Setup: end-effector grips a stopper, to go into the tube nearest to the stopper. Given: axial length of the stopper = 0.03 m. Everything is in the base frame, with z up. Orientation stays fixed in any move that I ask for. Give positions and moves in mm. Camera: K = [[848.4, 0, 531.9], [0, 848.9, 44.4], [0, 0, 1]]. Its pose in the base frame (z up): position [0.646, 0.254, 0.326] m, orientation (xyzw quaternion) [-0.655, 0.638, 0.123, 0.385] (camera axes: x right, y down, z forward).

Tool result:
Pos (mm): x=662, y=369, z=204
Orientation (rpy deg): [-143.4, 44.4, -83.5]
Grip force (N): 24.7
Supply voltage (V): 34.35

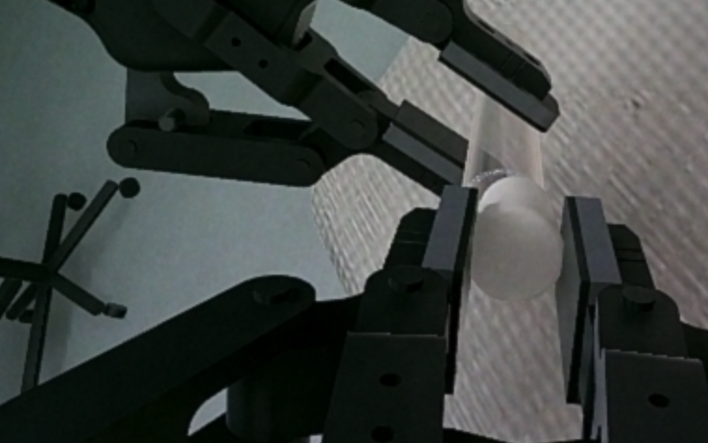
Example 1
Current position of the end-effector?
x=662, y=369, z=204
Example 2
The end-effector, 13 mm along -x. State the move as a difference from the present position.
x=-13, y=0, z=0
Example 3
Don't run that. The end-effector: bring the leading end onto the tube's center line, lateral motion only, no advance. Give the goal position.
x=661, y=371, z=206
